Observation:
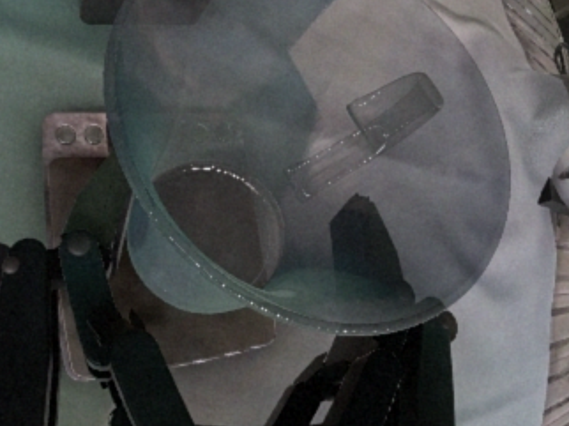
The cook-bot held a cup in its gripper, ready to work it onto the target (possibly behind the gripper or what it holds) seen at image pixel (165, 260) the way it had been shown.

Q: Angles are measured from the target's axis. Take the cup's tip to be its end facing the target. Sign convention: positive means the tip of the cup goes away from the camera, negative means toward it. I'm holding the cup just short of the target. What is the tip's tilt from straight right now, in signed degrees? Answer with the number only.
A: 6
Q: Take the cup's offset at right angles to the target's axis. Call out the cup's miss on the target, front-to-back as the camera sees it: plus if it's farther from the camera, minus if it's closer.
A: +17 mm
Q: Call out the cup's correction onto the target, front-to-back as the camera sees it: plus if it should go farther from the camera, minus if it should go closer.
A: -17 mm
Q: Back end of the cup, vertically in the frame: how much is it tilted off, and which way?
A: 9°, up
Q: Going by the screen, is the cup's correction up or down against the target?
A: The correction is down on the screen.
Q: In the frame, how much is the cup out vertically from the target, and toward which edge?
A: 8 mm, toward the top edge
